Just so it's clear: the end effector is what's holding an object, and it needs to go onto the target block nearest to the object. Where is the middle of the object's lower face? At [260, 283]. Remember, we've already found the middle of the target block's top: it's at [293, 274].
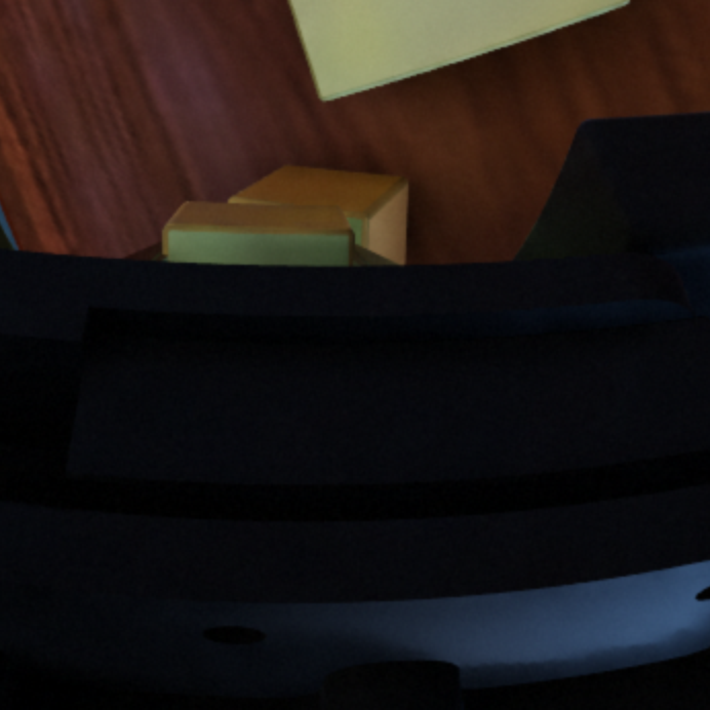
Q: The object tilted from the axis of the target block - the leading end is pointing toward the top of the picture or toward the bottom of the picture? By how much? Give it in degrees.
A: 9° down
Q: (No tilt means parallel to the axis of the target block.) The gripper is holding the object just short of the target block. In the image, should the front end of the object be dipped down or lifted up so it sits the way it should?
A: up
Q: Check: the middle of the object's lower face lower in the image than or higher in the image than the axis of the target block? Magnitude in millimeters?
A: 4.1 mm higher
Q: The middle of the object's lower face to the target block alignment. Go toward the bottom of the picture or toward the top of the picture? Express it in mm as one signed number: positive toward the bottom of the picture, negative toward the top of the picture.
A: +4.1
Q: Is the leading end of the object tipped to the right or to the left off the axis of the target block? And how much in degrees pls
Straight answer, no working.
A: 24° left
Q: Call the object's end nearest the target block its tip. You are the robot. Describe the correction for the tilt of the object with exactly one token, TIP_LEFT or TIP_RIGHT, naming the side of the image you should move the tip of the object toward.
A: TIP_RIGHT
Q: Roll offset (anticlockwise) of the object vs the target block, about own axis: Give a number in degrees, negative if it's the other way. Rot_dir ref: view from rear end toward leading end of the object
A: +1
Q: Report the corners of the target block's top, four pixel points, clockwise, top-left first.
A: [225, 195], [368, 213], [363, 352], [225, 328]
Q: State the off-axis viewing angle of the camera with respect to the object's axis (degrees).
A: 13
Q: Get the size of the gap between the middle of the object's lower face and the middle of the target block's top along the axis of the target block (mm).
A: 16.3
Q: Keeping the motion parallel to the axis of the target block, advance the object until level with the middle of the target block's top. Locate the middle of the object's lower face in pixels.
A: [295, 255]
